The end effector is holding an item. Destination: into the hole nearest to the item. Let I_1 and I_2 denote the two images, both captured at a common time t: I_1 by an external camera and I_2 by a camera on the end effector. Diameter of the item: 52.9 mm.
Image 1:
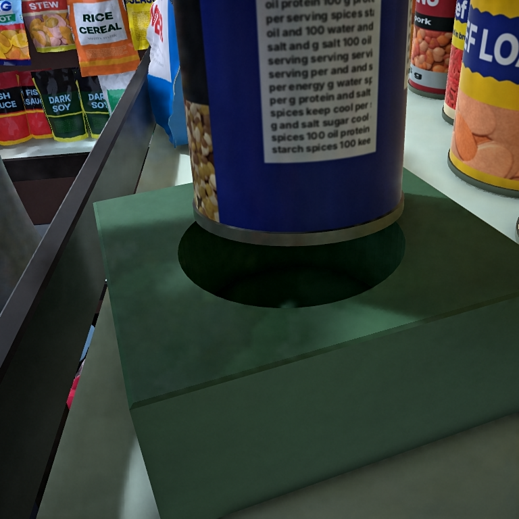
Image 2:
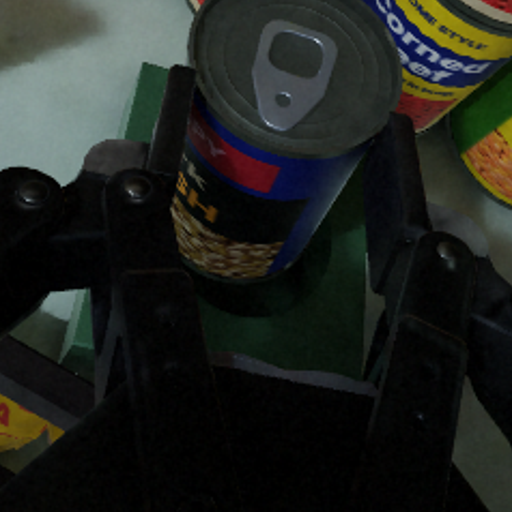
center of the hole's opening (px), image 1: x=289, y=238
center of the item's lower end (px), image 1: x=297, y=204
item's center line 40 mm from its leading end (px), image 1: x=292, y=36
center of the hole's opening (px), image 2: x=250, y=225
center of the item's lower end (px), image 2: x=235, y=199
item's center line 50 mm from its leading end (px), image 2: x=269, y=120
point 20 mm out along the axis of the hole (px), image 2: x=270, y=203
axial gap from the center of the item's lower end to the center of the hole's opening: 5.2 mm
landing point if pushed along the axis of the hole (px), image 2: x=231, y=205
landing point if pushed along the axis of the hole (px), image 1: x=297, y=222
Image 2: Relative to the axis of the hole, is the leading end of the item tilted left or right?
right
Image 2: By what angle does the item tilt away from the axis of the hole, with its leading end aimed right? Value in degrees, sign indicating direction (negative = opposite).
6.3
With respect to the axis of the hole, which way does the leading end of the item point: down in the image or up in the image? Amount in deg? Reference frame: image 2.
down, 4.1 degrees
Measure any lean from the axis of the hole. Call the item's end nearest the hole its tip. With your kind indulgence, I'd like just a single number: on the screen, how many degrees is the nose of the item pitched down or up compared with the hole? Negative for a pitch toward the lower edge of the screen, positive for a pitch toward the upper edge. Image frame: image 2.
-4.1°
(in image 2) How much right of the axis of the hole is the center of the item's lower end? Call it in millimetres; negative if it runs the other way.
-6.4
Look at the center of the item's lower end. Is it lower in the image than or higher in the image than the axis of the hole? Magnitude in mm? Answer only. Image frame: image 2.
higher, 5.9 mm
